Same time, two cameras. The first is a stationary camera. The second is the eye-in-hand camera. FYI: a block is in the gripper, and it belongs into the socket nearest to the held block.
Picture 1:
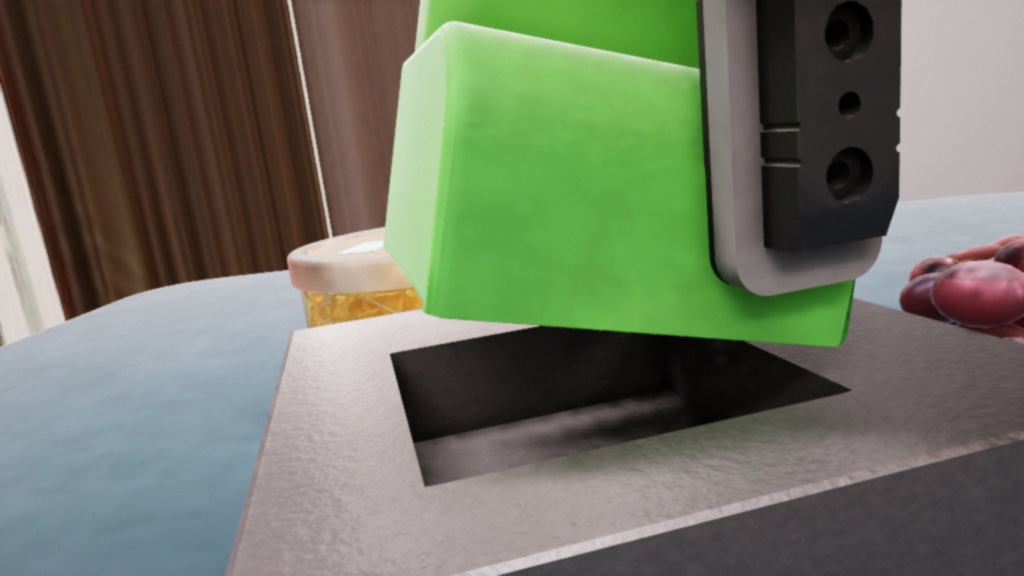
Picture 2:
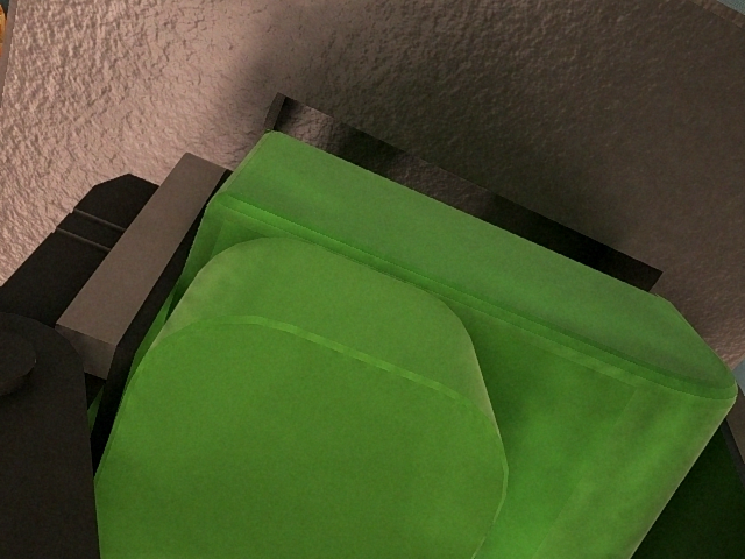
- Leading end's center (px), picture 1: [574, 289]
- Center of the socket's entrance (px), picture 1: [578, 368]
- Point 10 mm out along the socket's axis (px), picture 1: [572, 316]
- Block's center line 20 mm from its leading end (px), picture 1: [591, 176]
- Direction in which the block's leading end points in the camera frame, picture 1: [-0.13, 0.98, 0.16]
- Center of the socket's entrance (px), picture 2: [387, 338]
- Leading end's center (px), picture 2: [384, 396]
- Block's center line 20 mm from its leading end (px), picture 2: [387, 471]
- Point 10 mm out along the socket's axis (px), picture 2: [381, 375]
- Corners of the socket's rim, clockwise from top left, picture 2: [276, 91], [664, 272], [466, 514], [160, 391]
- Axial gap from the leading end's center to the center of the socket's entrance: 15.1 mm
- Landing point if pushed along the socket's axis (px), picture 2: [393, 337]
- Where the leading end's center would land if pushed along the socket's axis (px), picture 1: [582, 369]
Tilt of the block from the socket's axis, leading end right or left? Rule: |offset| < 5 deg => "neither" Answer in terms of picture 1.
Left
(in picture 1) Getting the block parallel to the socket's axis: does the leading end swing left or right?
Right
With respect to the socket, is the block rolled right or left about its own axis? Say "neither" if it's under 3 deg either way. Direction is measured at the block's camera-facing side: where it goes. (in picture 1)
neither
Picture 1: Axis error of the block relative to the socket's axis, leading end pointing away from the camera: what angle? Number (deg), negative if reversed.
-4
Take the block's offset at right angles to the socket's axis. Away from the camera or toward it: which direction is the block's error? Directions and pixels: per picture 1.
Toward the camera.
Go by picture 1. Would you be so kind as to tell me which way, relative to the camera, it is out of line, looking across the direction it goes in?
Toward the camera
